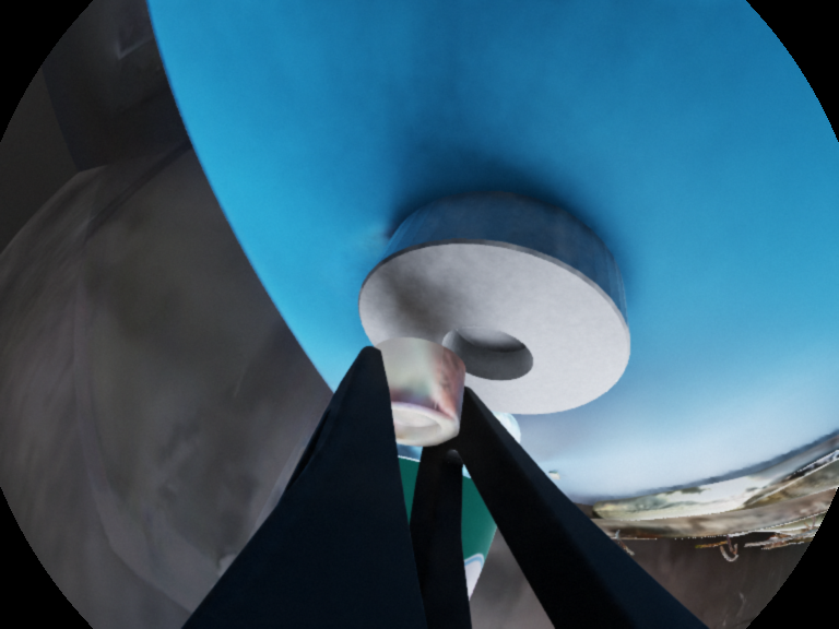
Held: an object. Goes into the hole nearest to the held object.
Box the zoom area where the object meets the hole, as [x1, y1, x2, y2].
[280, 210, 570, 500]
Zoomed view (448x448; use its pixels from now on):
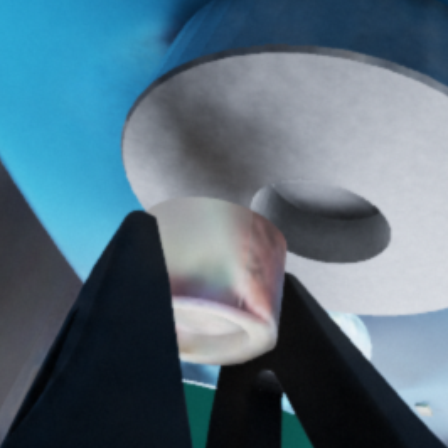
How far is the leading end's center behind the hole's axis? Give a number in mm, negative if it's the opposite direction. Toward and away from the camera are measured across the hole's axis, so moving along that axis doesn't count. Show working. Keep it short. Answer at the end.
Leading end at (212, 241), hole at (318, 226)
Gap along the axis ≈ 8.3 mm
Pushed straight in, it lands at (230, 197)
Its miss has a component of 0.2 px toward the viewer
Scale that way ≈ 3.41 px/mm
Offset = 0.2 / 3.41 = 0.1 mm
Answer: -0.1
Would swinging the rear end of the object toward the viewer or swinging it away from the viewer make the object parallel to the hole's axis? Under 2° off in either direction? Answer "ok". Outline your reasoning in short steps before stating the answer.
If it were straight, the object would be seen about 64° from end-on
It's seen about 59° from end-on
Its rear end leans 64 - 59 = 5° toward the viewer, so its leading end points away from the viewer
Answer: away
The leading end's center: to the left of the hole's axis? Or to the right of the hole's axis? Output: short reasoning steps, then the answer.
Leading end at (212, 241), hole at (318, 226)
Gap along the axis ≈ 8.3 mm
Pushed straight in, it lands at (230, 197)
Its miss has a component of 93.0 px to the left
Scale that way ≈ 6.46 px/mm
Offset = 93.0 / 6.46 = 14.4 mm
Answer: left
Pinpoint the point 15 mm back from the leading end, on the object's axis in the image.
(194, 337)
